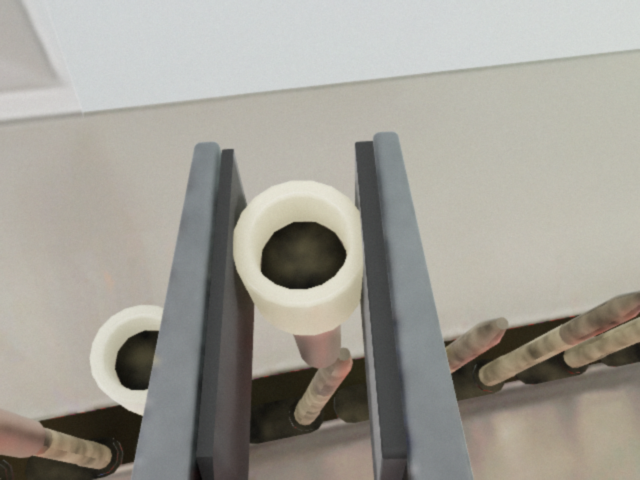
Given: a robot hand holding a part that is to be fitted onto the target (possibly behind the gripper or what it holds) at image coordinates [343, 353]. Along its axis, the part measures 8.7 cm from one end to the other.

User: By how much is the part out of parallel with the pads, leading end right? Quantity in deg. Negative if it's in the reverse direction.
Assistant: 0

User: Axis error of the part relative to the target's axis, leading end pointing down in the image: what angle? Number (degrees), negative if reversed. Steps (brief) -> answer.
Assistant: Leading end at (320, 347)
50 mm back along its center line: (311, 301)
If it were straight, that would be at (343, 295)
The difference has a component of 7.0 px down in the image
At about 4.51 px/mm, that's 7.0 / 4.51 = 1.6 mm
Its upper end leans asin(1.6 / 50) = 2° that way, so its leading end points up in the image
Final answer: -2

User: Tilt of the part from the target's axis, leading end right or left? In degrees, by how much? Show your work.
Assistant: Leading end at (320, 347)
50 mm back along its center line: (311, 301)
If it were straight, that would be at (343, 295)
The difference has a component of 32.3 px left
At about 4.68 px/mm, that's 32.3 / 4.68 = 6.9 mm
Its upper end leans asin(6.9 / 50) = 8° that way, so its leading end points right
Final answer: Right, 8 degrees

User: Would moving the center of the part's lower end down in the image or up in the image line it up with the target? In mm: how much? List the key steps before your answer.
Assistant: Leading end at (320, 347), target at (343, 353)
Gap along the axis ≈ 4.9 mm
Pushed straight on, it lands at (318, 351)
Its miss has a component of 2.3 px up in the image
Scale that way ≈ 3.36 px/mm
Offset = 2.3 / 3.36 = 0.7 mm
Final answer: Down, 0.7 mm
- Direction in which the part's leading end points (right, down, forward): [0.04, 0.36, 0.93]
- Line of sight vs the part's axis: 11 degrees
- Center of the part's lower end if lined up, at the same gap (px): (346, 350)
